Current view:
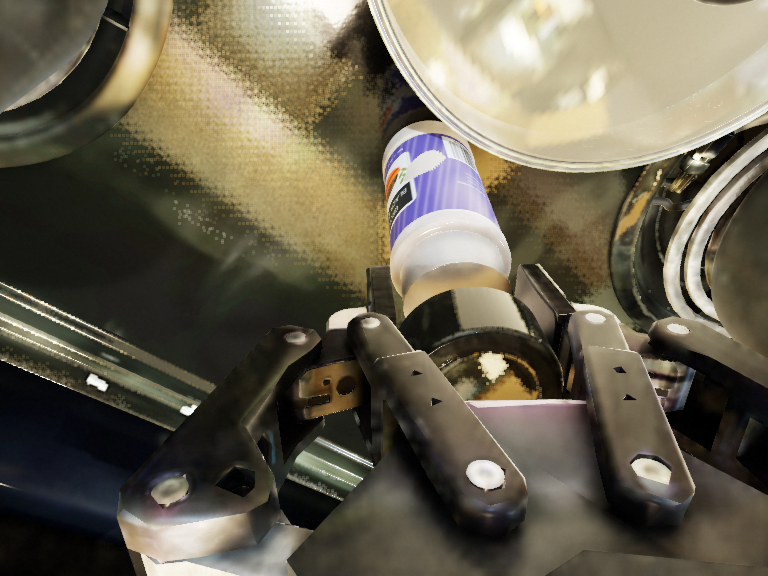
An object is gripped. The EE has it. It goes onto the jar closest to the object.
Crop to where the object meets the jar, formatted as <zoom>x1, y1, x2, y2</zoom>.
<zoom>290, 160, 580, 450</zoom>
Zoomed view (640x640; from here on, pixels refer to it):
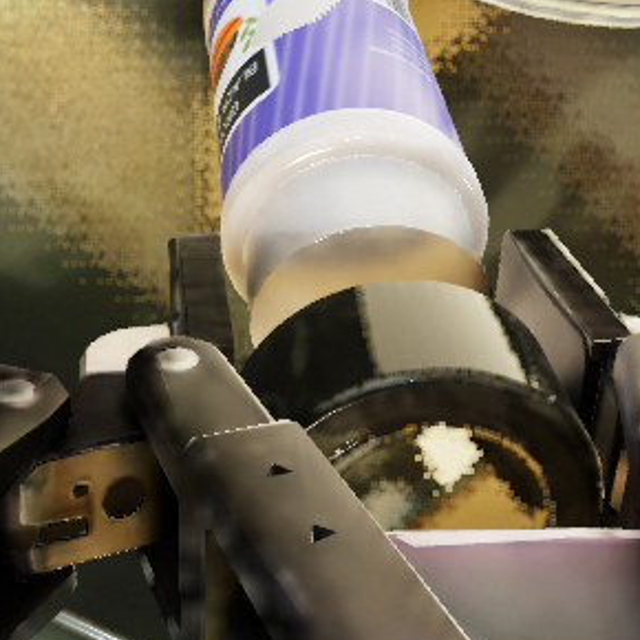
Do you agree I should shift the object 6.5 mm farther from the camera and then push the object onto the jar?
No. Swing the object's rear end 3 degrees left and 11 degrees farther from the camera, pivoting on its leading end. Then make that move, and guide it straight on.
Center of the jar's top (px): (370, 321)
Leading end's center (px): (390, 419)
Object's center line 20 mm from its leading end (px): (420, 522)
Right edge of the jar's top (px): (494, 296)
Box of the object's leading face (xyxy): [228, 278, 553, 540]
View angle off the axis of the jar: 45 degrees
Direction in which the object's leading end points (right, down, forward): [-0.04, -0.50, 0.86]
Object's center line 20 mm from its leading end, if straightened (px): (416, 544)
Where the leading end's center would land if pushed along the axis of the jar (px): (363, 291)
